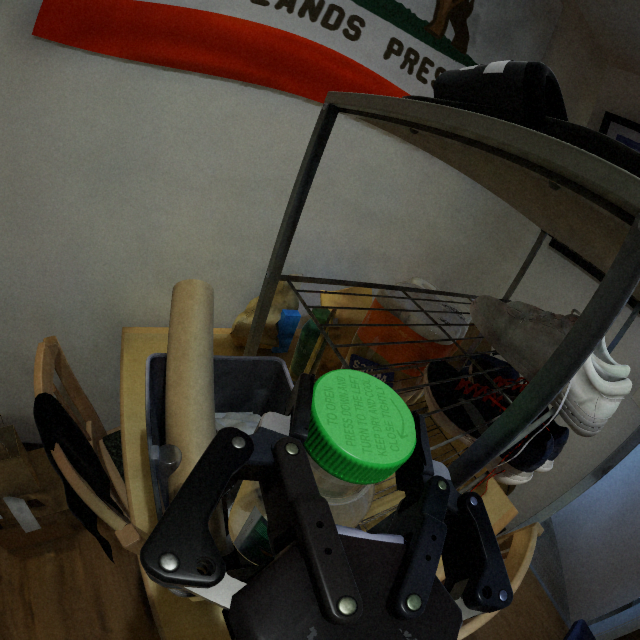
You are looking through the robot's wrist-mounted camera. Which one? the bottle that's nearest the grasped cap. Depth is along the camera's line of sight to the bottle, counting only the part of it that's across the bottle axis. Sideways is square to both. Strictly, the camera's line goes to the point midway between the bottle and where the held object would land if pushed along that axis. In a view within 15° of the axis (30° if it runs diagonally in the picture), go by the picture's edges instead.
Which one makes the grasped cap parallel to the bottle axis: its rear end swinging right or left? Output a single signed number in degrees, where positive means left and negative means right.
4
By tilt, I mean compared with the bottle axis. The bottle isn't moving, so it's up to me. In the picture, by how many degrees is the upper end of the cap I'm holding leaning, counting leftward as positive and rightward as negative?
-4°
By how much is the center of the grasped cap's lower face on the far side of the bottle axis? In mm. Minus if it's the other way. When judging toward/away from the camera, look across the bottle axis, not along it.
2.1
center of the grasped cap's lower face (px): (351, 432)
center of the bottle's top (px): (342, 442)
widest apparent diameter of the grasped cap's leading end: 117 px
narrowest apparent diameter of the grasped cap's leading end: 84 px
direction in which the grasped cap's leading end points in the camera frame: [-0.40, 0.75, 0.52]
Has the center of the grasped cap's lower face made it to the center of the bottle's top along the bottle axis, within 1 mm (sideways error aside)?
no
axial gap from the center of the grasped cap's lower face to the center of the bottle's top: 8.3 mm
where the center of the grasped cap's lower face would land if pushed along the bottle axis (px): (345, 440)
